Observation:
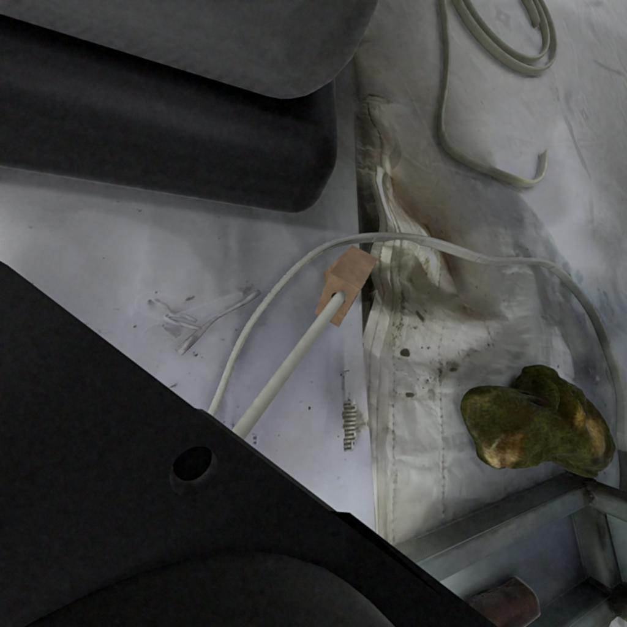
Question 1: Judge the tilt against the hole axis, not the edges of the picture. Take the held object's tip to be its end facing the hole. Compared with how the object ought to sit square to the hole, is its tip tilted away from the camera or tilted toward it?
Toward it

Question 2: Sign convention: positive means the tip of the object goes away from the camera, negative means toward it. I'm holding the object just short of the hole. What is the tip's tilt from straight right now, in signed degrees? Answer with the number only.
-9

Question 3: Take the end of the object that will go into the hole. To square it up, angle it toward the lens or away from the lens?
Away from the lens

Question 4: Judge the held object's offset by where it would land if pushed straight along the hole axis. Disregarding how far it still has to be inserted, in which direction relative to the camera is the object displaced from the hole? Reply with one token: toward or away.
toward

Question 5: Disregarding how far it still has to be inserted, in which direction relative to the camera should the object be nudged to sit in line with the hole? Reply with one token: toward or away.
away

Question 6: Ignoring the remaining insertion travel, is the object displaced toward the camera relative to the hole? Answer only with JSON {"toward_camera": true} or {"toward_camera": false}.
{"toward_camera": true}

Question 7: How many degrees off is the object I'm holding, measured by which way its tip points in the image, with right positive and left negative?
2°

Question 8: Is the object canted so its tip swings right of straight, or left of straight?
Right
